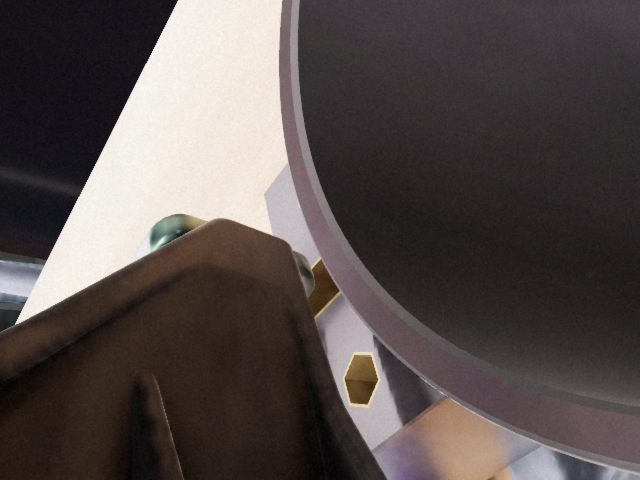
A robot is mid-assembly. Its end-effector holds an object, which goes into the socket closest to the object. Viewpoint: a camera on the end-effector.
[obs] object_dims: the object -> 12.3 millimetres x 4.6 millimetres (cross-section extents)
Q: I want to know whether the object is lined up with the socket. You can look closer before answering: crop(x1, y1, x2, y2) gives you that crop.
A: crop(40, 110, 410, 480)
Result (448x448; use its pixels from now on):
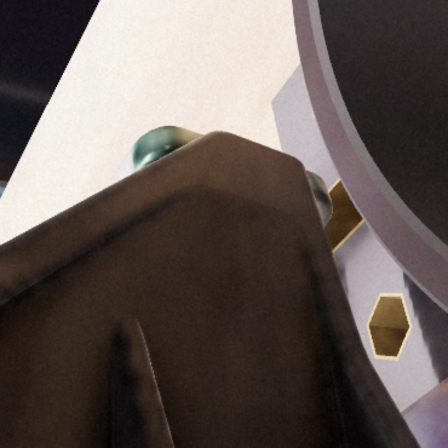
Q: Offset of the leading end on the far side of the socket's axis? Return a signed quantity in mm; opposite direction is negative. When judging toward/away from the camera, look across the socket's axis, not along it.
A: -2.9
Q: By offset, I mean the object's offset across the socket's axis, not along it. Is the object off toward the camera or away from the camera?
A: toward the camera
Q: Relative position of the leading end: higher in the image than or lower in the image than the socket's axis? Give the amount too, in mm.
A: Lower, 4.4 mm
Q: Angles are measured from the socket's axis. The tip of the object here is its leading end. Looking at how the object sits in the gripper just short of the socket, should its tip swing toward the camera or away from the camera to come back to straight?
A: Its tip should swing 2° toward the camera.
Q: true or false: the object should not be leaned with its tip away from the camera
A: true
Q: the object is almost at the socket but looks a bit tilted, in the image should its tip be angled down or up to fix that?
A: its tip should be angled up.
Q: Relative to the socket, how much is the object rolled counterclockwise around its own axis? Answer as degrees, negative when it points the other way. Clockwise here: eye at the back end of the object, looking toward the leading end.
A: 9
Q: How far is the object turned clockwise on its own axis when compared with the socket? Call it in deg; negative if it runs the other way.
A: -9
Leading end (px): [314, 224]
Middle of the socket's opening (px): [353, 196]
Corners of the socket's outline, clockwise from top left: [379, 136], [394, 186], [328, 254], [317, 205]
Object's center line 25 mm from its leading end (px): [131, 169]
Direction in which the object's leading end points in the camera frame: [0.78, 0.28, 0.55]
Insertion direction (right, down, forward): [0.82, 0.19, 0.53]
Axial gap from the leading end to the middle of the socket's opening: 6.9 mm
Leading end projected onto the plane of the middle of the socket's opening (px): [359, 232]
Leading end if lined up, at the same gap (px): [309, 187]
